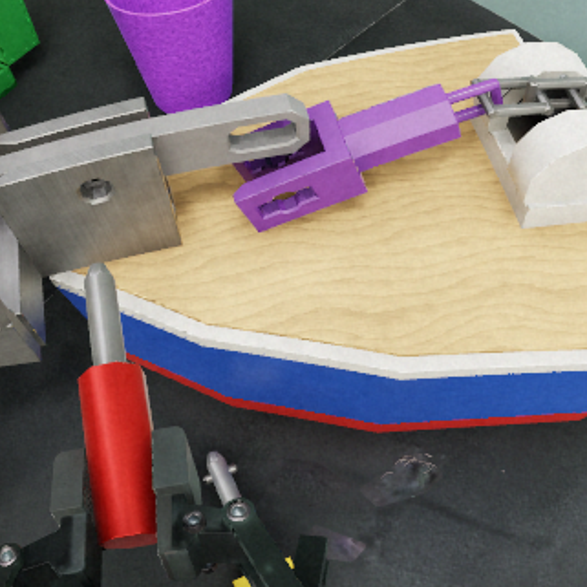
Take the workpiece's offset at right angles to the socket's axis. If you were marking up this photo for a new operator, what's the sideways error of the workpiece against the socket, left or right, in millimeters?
Left, 2 mm
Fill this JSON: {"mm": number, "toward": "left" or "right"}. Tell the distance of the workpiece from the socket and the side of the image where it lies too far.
{"mm": 2, "toward": "left"}
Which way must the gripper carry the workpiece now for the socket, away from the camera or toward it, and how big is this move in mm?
Away from the camera, 2 mm.
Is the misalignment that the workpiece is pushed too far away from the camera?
No
